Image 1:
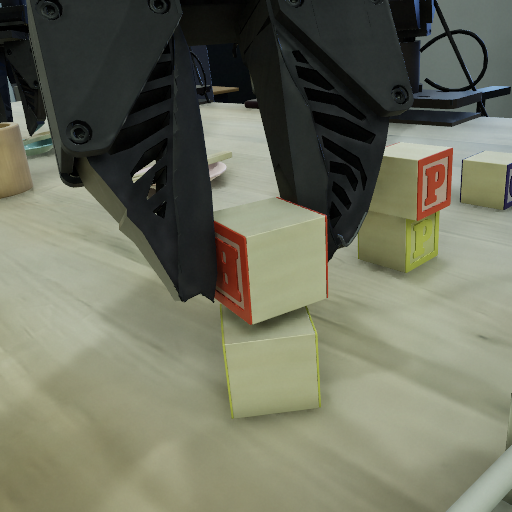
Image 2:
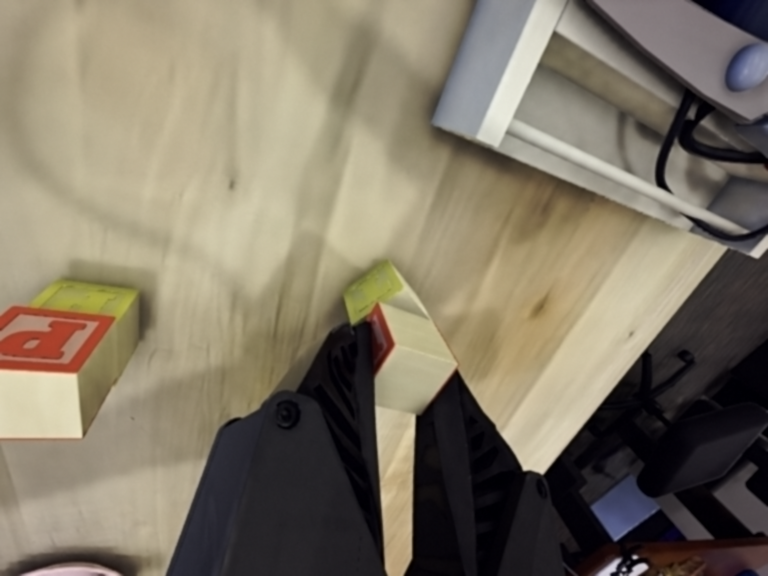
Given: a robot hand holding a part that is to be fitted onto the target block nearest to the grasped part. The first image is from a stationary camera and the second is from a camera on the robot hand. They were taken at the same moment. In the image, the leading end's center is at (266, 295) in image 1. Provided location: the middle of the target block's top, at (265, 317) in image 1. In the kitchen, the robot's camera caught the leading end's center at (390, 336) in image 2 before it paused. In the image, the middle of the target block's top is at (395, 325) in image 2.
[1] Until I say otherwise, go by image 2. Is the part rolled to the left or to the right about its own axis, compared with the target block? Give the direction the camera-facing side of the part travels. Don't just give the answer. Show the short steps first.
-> Across its leading end, its midline runs from (375, 360) to (406, 311)
Matched to the target block, that would run from (365, 354) to (416, 318)
So it's rolled about 26° to the left
Answer: left
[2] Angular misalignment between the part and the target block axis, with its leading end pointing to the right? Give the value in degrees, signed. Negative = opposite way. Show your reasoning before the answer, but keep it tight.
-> Leading end at (390, 336)
20 mm back along its center line: (402, 367)
If it were straight, that would be at (403, 367)
The difference has a component of 0.5 px to the left
At about 2.49 px/mm, that's 0.5 / 2.49 = 0.2 mm
Its rear end leans asin(0.2 / 20) = 1° that way, so its leading end points to the right
Answer: 1
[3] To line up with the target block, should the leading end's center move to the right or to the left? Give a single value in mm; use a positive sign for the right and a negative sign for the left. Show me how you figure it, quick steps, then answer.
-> Leading end at (390, 336), target block at (395, 325)
Gap along the axis ≈ 6.0 mm
Pushed straight on, it lands at (387, 328)
Its miss has a component of 8.4 px to the left
Scale that way ≈ 2.15 px/mm
Offset = 8.4 / 2.15 = 3.9 mm
Answer: 3.9
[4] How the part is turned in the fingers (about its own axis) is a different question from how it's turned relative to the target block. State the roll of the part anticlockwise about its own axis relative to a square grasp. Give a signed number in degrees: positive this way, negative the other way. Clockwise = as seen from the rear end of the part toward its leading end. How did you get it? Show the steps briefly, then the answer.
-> Across its leading end, its midline runs from (375, 360) to (406, 311)
Square in the fingers, that would run from (372, 359) to (410, 313)
So it's rolled about 8° anticlockwise
Answer: 8
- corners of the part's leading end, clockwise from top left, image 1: (208, 293), (280, 271), (328, 298), (250, 325)
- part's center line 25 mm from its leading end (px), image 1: (262, 226)
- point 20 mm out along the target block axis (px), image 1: (260, 262)
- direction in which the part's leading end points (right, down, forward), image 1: [0.06, 0.93, 0.37]
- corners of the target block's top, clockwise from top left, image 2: (351, 324), (403, 286), (436, 326), (387, 360)
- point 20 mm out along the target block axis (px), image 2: (408, 354)
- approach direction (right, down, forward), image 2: [-0.24, -0.51, 0.83]
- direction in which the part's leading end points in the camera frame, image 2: [-0.22, -0.49, 0.84]
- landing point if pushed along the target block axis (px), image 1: (268, 311)
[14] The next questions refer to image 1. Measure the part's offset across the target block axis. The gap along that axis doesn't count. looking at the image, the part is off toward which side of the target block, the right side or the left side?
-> the right side
